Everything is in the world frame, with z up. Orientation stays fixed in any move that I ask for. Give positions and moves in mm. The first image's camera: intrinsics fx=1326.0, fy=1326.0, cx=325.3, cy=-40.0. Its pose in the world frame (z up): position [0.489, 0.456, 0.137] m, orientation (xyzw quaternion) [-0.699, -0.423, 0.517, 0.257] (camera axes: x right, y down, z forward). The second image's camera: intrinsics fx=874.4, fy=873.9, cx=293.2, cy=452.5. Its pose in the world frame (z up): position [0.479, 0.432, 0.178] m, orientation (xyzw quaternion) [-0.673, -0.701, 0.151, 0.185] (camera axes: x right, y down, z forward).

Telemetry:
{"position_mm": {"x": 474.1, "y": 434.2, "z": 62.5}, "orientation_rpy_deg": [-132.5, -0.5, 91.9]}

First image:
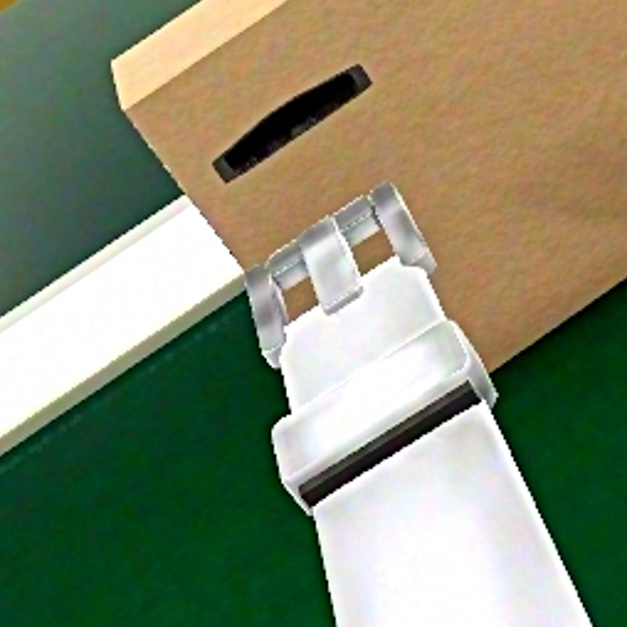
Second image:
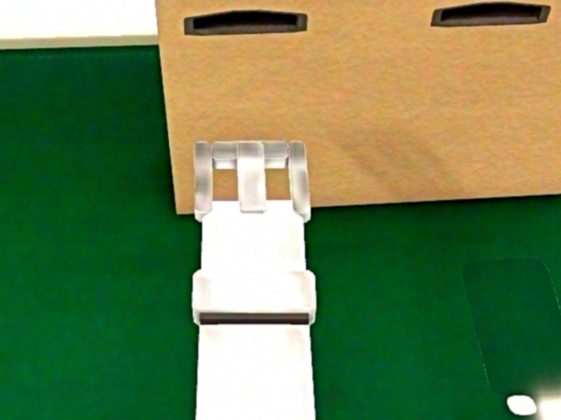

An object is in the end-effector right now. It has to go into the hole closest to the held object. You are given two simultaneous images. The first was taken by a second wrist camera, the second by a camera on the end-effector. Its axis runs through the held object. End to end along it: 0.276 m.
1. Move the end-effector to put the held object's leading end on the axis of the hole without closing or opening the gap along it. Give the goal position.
{"x": 473.7, "y": 436.8, "z": 58.0}

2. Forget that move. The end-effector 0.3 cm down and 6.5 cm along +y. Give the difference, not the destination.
{"x": 0.0, "y": 65.0, "z": -3.0}

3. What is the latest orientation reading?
[-132.5, -0.5, 91.9]
